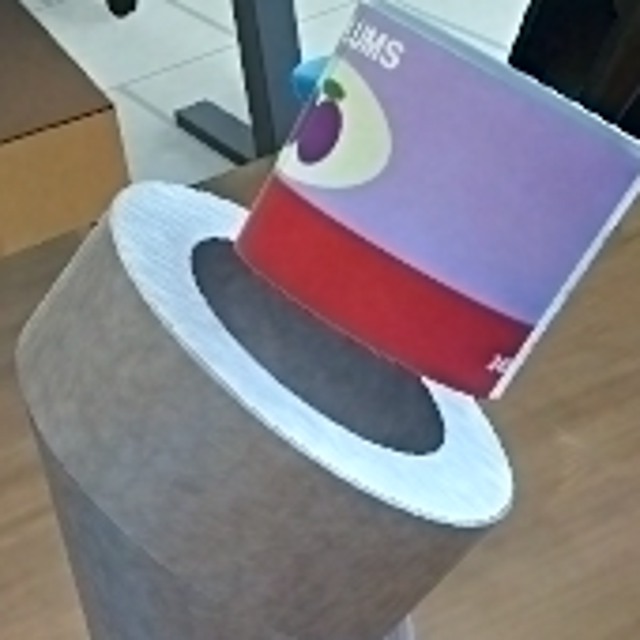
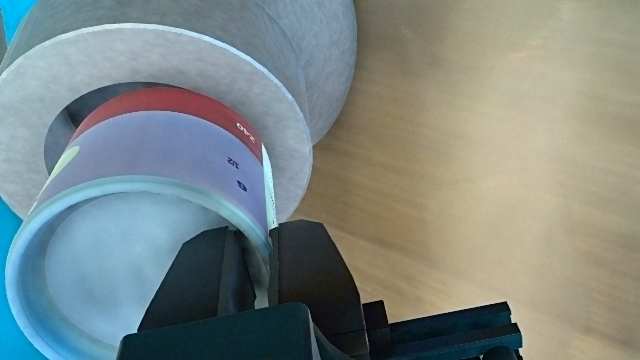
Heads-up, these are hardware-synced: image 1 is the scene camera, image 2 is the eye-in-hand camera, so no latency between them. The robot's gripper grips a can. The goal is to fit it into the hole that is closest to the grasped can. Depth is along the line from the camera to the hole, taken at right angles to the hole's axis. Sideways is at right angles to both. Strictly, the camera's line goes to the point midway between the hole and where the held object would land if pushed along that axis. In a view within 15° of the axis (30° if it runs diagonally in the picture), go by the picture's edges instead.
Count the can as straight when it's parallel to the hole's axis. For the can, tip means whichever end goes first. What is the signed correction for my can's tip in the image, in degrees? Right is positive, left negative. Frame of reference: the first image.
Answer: -9°

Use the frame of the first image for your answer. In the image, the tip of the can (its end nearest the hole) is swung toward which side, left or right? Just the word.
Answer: right

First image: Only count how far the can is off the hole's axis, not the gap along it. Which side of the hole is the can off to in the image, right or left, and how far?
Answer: Right, 4 mm

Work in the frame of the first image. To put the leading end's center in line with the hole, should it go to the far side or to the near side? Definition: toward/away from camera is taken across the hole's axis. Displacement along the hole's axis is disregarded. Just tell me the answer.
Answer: near side

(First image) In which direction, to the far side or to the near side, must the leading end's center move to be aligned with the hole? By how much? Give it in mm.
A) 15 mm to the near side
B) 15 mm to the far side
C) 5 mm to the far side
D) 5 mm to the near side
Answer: D

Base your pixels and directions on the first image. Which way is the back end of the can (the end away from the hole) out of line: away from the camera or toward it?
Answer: Away from the camera
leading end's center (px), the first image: (365, 319)
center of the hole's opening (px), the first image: (320, 342)
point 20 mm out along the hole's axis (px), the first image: (381, 269)
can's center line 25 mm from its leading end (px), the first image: (429, 213)
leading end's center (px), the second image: (170, 180)
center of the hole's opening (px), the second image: (152, 166)
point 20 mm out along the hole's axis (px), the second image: (146, 210)
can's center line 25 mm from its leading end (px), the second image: (161, 226)
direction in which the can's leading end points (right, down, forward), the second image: [-0.08, -0.51, 0.86]
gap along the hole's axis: 8 mm
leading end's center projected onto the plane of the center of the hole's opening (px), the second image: (172, 162)
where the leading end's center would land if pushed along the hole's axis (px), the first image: (341, 349)

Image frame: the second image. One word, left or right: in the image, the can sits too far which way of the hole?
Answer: right

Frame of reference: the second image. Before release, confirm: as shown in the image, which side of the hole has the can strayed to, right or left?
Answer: Right
